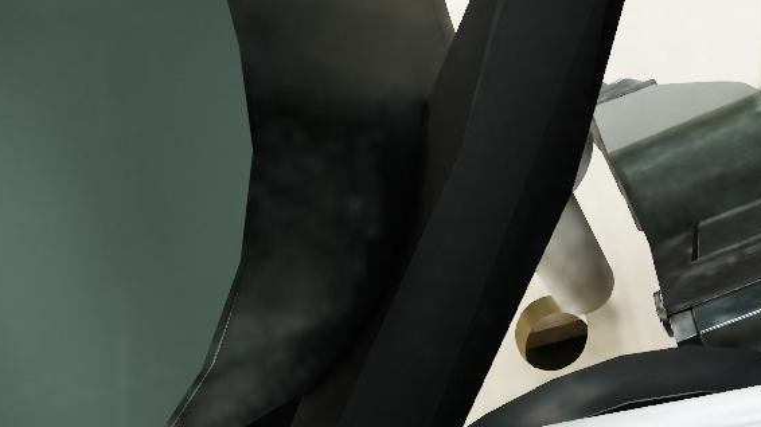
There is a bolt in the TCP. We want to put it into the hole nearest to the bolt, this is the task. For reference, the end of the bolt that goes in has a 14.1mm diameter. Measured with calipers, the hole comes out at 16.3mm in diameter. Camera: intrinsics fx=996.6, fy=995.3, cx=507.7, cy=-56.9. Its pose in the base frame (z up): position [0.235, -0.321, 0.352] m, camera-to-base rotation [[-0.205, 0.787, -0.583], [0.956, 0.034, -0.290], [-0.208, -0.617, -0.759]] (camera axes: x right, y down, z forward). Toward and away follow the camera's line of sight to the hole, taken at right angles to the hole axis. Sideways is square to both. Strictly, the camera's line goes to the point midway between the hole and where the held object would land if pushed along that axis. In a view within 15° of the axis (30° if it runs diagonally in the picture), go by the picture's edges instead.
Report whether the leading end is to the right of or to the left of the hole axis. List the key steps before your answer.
Leading end at (584,286), hole at (551,332)
Gap along the axis ≈ 11.0 mm
Pushed straight in, it lands at (591,303)
Its miss has a component of 49.0 px right
Scale that way ≈ 4.51 px/mm
Offset = 49.0 / 4.51 = 10.9 mm
Answer: Right
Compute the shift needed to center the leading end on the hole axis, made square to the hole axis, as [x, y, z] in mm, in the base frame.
[7.5, -8.0, 0.0]
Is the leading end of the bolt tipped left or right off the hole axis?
Right
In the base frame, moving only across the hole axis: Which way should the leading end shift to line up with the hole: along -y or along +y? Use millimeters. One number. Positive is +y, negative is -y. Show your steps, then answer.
Move right ≈ -10.9 mm, along [-0.58, 0.81, 0.00]
Move to the far side ≈ -1.4 mm, along [-0.81, -0.58, 0.00]
y: -10.9 × 0.81 + -1.4 × -0.58 = -8.0 mm
Answer: -8.0
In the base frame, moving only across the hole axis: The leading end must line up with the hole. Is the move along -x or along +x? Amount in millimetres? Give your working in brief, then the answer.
Move right ≈ -10.9 mm, along [-0.58, 0.81, 0.00]
Move to the far side ≈ -1.4 mm, along [-0.81, -0.58, 0.00]
x: -10.9 × -0.58 + -1.4 × -0.81 = 7.5 mm
Answer: +x, 7.5 mm
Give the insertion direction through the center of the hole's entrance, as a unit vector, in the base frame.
[0.00, 0.00, -1.00]
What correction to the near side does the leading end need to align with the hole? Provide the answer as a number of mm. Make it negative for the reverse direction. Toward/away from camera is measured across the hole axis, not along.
+1.4
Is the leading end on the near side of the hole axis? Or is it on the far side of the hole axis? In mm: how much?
Far side, 1.4 mm
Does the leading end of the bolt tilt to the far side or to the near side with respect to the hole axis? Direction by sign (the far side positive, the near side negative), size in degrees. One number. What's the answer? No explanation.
-14
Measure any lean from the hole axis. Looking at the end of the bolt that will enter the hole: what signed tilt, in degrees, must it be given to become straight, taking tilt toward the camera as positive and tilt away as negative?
-14°
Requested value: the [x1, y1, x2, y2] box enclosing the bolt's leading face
[554, 257, 615, 315]
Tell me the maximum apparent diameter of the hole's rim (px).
76 px
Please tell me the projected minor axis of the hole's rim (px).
72 px
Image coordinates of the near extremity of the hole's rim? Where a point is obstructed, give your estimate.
(567,366)
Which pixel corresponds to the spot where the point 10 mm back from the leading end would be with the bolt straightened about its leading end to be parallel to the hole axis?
(577,268)
